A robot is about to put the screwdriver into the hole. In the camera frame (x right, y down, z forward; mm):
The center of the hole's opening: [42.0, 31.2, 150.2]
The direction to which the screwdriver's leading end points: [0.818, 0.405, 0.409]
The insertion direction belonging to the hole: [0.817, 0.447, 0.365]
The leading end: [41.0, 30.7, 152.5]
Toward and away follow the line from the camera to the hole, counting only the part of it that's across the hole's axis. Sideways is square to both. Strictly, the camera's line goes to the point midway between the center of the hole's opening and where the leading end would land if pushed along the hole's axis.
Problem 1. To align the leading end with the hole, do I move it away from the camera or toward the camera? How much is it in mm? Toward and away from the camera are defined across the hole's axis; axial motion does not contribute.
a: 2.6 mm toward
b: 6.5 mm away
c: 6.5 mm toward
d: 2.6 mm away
a

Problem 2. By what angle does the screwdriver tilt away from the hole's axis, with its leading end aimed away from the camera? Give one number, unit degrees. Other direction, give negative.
+3

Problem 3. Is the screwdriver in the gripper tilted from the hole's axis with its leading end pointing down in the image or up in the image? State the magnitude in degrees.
Up, 2°
